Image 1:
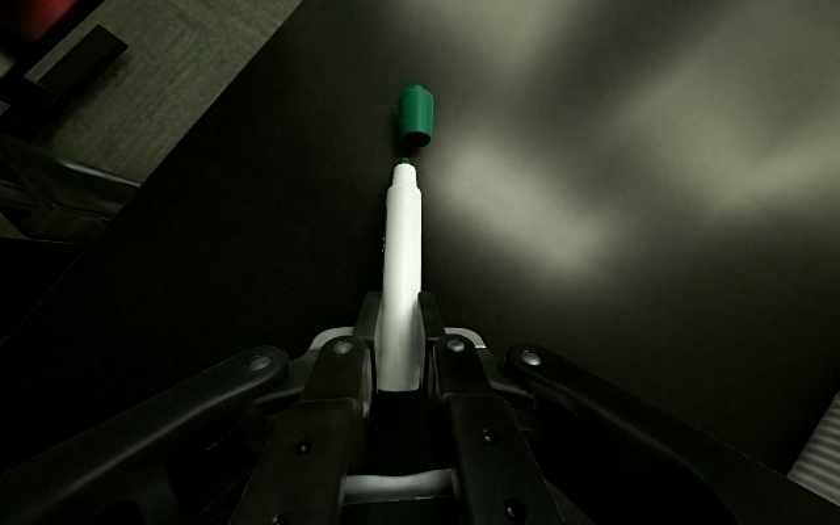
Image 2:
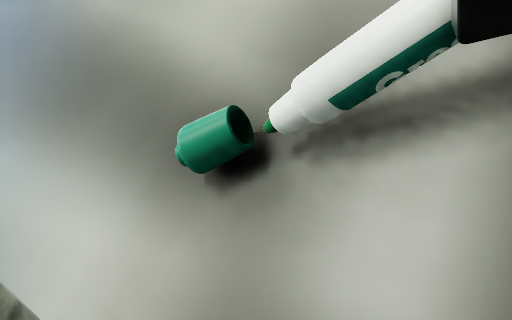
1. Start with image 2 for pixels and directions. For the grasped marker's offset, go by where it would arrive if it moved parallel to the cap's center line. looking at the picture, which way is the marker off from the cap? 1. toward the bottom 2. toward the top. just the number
1
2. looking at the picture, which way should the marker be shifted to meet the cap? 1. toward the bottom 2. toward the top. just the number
2
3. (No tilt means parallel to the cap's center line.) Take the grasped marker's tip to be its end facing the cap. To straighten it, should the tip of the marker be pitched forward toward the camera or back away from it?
The tip should be pitched forward toward the camera.
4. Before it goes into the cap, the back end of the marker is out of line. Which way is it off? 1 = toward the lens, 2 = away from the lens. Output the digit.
1
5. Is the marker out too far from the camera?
No
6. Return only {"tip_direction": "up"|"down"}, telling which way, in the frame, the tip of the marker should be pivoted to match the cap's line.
{"tip_direction": "up"}
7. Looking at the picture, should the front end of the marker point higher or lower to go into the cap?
higher
